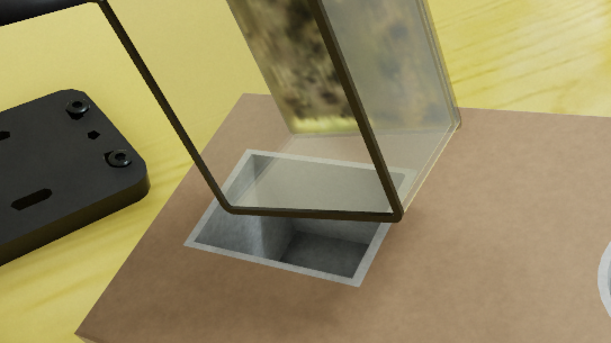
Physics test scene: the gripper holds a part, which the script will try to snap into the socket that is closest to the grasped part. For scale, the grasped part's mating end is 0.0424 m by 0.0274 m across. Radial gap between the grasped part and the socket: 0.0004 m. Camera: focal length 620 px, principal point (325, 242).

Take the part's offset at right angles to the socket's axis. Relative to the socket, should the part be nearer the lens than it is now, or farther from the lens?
Farther
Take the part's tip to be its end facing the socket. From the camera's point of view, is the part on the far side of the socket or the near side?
The near side
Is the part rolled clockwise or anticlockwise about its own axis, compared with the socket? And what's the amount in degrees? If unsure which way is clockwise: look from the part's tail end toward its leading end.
1° anticlockwise
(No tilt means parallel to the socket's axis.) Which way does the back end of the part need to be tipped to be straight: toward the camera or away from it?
The back end needs to be tipped toward the camera.
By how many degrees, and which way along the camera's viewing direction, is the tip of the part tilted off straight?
13° toward the camera
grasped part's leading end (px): (342, 174)
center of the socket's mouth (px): (296, 208)
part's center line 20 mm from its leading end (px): (302, 86)
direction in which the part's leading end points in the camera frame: [0.37, 0.73, 0.58]
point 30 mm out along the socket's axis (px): (240, 110)
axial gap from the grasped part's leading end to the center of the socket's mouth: 13.8 mm
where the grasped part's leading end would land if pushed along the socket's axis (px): (361, 217)
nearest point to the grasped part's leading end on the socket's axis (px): (273, 167)
